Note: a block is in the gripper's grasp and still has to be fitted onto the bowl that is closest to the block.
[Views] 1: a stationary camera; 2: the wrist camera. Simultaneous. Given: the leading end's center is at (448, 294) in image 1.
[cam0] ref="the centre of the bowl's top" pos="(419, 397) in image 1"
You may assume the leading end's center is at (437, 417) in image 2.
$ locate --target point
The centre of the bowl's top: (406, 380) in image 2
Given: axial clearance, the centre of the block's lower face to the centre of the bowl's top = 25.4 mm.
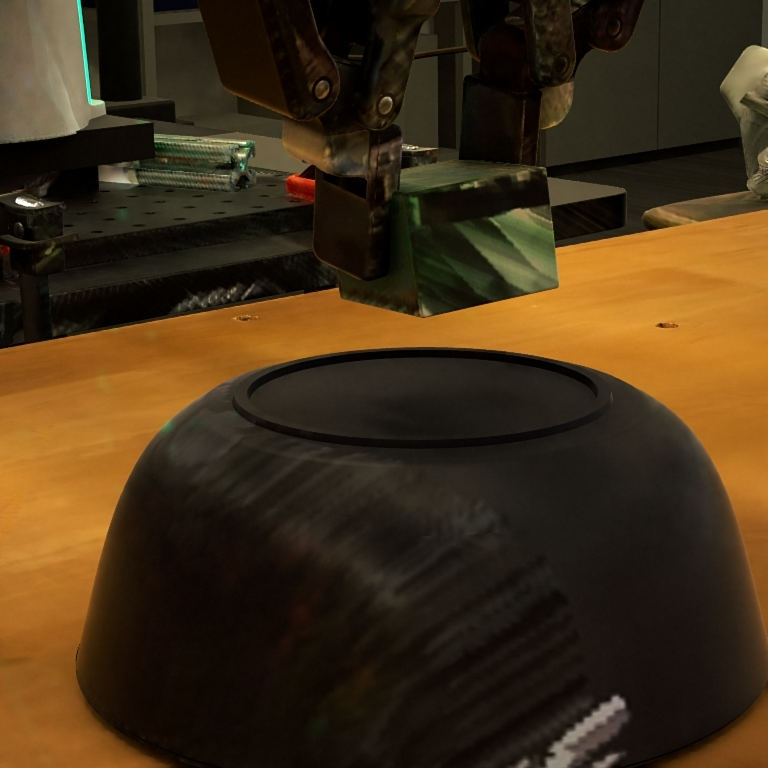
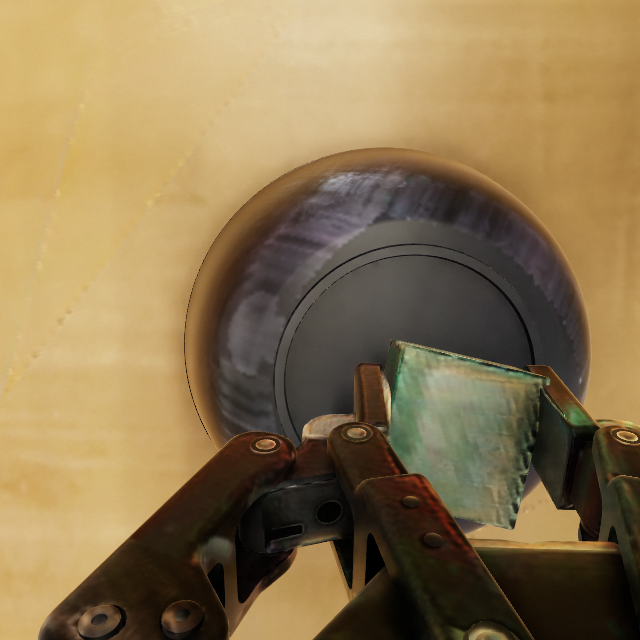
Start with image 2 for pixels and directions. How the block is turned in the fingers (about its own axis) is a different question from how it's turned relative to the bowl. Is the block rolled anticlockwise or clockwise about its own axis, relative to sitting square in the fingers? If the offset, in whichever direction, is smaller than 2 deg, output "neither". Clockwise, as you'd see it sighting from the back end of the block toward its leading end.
Clockwise

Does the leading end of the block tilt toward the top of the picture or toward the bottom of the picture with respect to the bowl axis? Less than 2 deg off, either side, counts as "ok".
Down

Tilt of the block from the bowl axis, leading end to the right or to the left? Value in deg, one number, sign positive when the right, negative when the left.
3

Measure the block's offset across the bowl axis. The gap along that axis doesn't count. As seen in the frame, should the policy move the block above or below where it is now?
Above

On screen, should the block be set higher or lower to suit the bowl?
higher
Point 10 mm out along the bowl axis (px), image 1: (419, 357)
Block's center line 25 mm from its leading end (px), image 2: (454, 438)
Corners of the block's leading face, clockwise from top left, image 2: (390, 338), (516, 366), (484, 496), (360, 468)
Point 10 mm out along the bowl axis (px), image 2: (411, 388)
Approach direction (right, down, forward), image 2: [-0.04, -0.14, 0.99]
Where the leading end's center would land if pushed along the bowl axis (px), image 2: (420, 395)
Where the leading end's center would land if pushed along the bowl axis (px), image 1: (448, 398)

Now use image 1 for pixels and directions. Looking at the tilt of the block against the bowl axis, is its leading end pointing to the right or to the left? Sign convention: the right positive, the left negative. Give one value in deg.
6
